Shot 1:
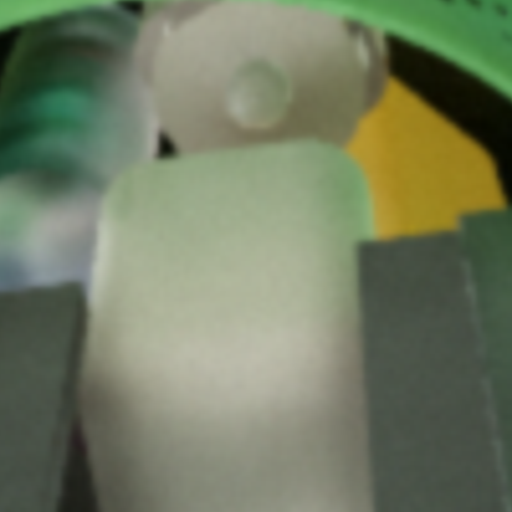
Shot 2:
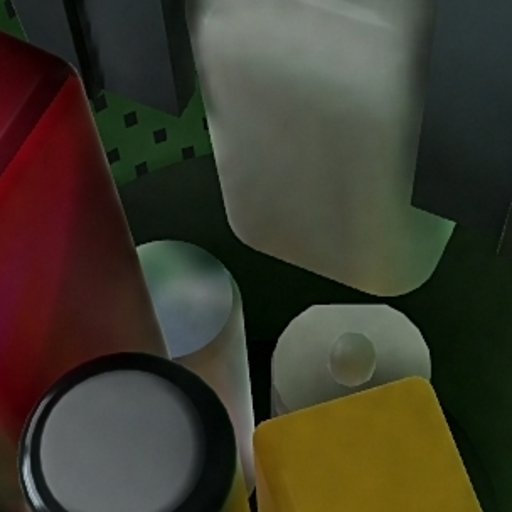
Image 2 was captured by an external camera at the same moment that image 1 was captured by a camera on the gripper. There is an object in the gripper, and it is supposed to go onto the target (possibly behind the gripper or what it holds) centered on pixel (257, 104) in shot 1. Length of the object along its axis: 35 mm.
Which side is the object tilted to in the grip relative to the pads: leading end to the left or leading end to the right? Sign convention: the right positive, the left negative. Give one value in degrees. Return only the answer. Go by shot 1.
0
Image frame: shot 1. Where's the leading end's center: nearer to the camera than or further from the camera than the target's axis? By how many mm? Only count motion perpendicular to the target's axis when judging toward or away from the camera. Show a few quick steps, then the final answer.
Shot 1: leading end at (244, 261), target at (257, 104)
Shot 2: leading end at (352, 185), target at (353, 345)
Let g be the gap along the axis, d the offset away from shot 1's camera, and s the offset to the right in shot 1
s ≈ -0.4 mm
In shot 1 it looks 12.7 mm out along the axis: 0.3 g + 0.95 d = 12.7
In shot 2 it looks 15.4 mm out along the axis: 0.46 g - 0.76 d - 0.46 s = 15.4
Solving: g = 36.3 mm, d = 1.9 mm
Answer: 1.9 mm further
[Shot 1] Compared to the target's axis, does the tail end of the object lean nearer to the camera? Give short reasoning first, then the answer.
If it were straight, the object would be seen about 21° from end-on
It's seen about 25° from end-on
Its tail end leans 25 - 21 = 4° further from the camera, so its leading end points nearer to the camera
Answer: no
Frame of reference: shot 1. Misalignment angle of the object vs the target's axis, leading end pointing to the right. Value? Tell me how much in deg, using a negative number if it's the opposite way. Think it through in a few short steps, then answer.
Leading end at (244, 261)
30 mm back along its center line: (240, 444)
If it were straight, that would be at (236, 415)
The difference has a component of 5.6 px to the right
At about 14.27 px/mm, that's 5.6 / 14.27 = 0.4 mm
Its tail end leans asin(0.4 / 30) = 1° that way, so its leading end points to the left
Answer: -1
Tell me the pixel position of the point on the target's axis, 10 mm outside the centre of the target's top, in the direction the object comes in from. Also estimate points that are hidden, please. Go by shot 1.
(255, 138)
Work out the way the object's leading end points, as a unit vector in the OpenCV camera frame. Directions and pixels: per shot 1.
[0.00, -0.48, 0.88]
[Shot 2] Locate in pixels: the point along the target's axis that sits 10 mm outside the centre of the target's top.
(356, 306)
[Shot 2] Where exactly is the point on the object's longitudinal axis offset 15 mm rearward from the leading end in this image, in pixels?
(353, 94)
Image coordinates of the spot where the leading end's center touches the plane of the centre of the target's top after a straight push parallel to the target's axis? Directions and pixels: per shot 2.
(342, 354)
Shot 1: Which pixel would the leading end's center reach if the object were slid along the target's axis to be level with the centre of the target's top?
(252, 122)
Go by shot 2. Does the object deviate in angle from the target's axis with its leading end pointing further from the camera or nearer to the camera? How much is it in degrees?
4 deg further
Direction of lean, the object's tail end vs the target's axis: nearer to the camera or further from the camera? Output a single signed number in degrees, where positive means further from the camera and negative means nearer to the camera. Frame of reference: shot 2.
-4
